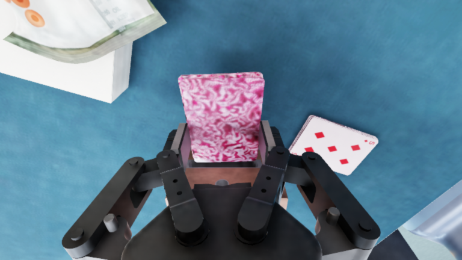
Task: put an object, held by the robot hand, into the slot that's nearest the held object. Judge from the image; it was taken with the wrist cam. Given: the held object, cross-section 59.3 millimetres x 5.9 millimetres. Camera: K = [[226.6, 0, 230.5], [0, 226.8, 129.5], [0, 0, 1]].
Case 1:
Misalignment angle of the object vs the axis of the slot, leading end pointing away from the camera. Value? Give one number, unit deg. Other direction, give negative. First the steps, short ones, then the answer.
If it were straight, the object would be seen about 51° from end-on
It's seen about 40° from end-on
Its back end leans 51 - 40 = 11° toward the camera, so its leading end points away from the camera
=> 11
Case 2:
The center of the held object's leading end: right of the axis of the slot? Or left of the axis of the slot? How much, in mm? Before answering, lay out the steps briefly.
Leading end at (225, 159), slot at (223, 163)
Gap along the axis ≈ 1.9 mm
Pushed straight in, it lands at (225, 161)
Its miss has a component of 2.7 px right
Scale that way ≈ 1.07 px/mm
Offset = 2.7 / 1.07 = 2.5 mm
=> right, 2.5 mm
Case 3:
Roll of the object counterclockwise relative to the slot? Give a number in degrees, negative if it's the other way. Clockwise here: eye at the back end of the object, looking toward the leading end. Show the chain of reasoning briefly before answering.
Across its leading end, its midline runs from (196, 160) to (255, 158)
Matched to the slot, that would run from (196, 159) to (255, 159)
So it's rolled about 2° counterclockwise
=> 2
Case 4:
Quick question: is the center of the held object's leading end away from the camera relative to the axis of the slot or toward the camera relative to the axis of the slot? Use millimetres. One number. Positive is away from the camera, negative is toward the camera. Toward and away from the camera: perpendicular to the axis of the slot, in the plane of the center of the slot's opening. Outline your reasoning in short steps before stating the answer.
Leading end at (225, 159), slot at (223, 163)
Gap along the axis ≈ 1.9 mm
Pushed straight in, it lands at (225, 161)
Its miss has a component of 2.5 px away from the camera
Scale that way ≈ 0.7 px/mm
Offset = 2.5 / 0.7 = 3.6 mm
=> 3.6
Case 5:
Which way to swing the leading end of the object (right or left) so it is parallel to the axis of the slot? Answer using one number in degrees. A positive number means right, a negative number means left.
-1
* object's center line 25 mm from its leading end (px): (224, 140)
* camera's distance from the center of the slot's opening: 21.2 cm
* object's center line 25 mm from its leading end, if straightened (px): (225, 137)
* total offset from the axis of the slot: 4.4 mm
